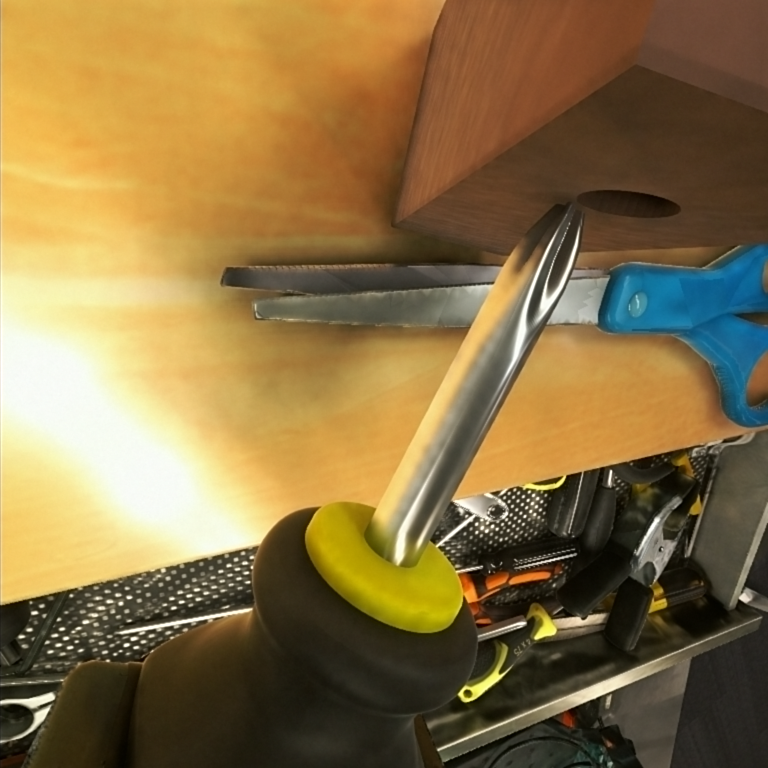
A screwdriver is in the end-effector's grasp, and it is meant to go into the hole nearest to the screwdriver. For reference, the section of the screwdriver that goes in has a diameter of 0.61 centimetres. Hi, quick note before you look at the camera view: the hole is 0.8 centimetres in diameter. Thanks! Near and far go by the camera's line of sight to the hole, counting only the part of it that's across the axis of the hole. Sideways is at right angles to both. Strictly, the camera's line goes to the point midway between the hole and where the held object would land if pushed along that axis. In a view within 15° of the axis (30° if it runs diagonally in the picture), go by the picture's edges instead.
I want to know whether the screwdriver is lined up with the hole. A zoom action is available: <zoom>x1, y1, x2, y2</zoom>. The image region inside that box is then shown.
<zoom>418, 100, 768, 450</zoom>
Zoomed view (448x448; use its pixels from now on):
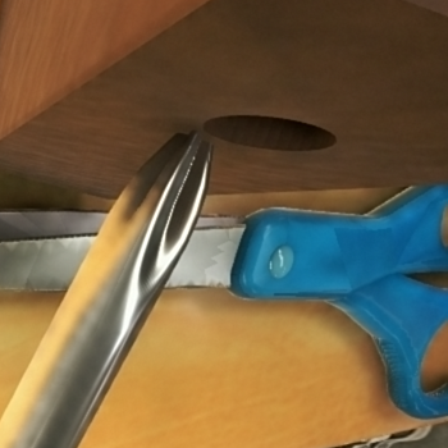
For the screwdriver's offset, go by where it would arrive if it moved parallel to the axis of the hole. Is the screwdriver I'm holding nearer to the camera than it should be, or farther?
It's farther than it should be.
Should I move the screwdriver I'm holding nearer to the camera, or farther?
I should move it nearer.
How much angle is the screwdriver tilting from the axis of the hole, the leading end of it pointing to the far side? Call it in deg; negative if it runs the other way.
+13
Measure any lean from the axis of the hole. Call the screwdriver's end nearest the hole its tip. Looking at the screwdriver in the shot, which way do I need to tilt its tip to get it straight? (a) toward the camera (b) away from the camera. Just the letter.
a
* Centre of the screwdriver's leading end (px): (194, 139)
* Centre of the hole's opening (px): (265, 134)
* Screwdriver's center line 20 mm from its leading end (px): (62, 384)
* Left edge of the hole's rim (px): (201, 125)
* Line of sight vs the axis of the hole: 76 deg
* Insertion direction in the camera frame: [0.22, -0.94, -0.26]
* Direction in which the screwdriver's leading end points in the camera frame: [0.45, -0.89, -0.10]
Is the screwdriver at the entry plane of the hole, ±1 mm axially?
Yes
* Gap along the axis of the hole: 0.5 mm
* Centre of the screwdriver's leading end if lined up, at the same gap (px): (262, 142)
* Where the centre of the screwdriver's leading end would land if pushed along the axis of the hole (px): (197, 132)
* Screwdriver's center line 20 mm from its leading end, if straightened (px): (111, 396)
